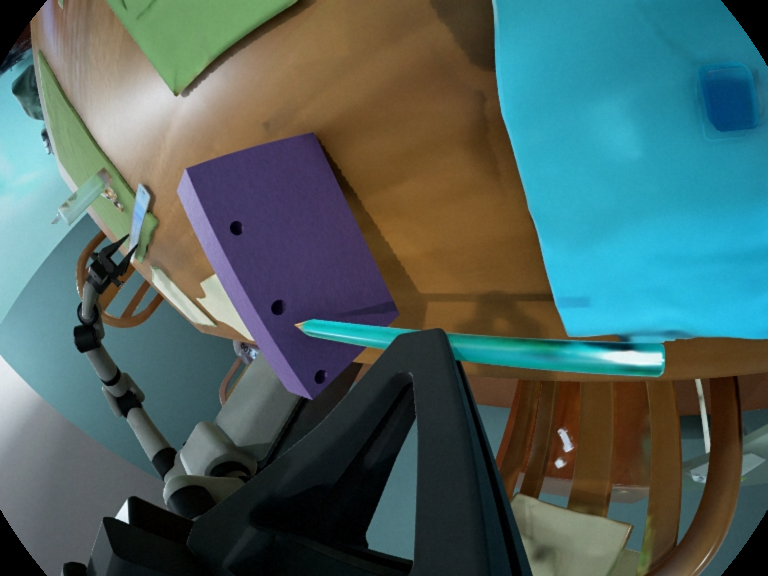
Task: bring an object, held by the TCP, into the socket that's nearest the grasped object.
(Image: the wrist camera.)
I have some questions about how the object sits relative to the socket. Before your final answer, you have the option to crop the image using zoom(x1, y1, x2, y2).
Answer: zoom(250, 260, 350, 360)
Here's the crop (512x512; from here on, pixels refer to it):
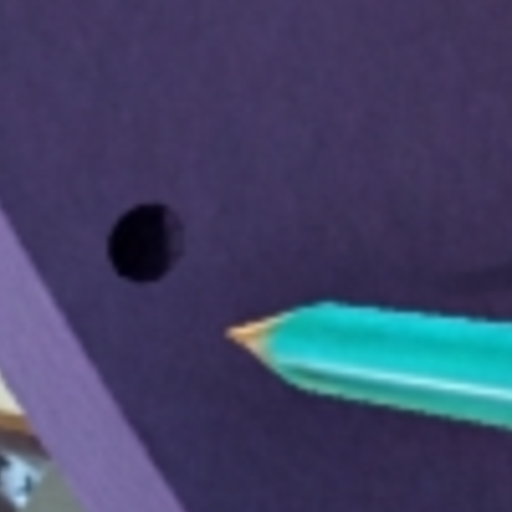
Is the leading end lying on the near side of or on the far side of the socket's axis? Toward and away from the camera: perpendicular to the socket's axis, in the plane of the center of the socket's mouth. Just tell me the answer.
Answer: Far side
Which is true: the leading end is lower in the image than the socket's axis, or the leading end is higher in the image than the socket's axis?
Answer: Lower
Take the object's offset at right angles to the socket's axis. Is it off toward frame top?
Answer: No
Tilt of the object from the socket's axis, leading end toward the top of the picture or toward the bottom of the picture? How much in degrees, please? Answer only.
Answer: Up, 5°
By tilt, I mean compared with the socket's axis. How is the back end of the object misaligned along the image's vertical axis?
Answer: Tilted down
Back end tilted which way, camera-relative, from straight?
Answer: Away from the camera.
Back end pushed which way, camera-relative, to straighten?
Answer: Toward the camera.
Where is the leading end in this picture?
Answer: (229, 332)
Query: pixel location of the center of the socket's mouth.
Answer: (147, 243)
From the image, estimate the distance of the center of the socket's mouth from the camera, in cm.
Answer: 14.7 cm
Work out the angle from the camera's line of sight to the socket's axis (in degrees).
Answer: 26°
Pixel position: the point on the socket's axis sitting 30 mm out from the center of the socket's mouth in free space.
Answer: (314, 221)
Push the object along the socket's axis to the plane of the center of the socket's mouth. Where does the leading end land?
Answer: (184, 333)
